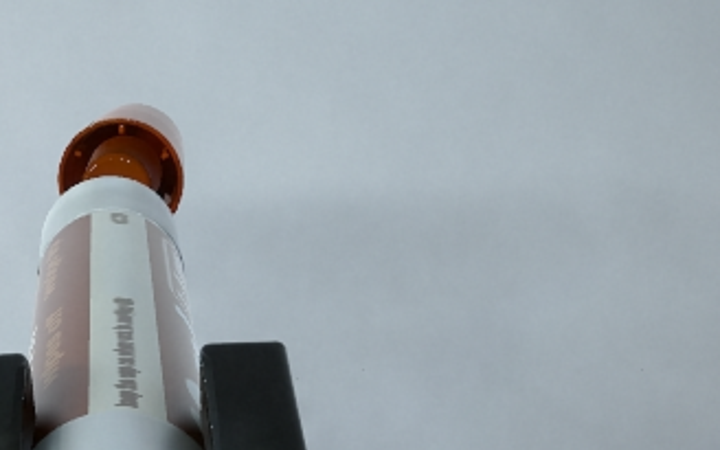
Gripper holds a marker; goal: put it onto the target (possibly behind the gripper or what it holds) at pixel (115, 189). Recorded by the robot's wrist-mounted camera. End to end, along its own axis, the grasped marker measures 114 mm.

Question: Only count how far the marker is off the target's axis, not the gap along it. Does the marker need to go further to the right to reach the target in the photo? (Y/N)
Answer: N
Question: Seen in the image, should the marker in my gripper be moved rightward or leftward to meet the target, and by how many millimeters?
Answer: Leftward, 1.7 mm
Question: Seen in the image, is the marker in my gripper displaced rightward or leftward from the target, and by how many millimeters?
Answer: Rightward, 1.7 mm
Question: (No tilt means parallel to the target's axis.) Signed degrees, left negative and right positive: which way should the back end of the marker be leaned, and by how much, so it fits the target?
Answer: -7.2°
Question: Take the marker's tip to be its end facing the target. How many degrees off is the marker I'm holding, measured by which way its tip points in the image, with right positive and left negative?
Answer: -7.2°
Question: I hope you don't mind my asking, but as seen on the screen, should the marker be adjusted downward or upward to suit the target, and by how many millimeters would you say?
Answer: Upward, 2.3 mm
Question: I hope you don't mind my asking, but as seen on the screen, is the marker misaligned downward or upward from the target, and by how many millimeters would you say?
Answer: Downward, 2.3 mm
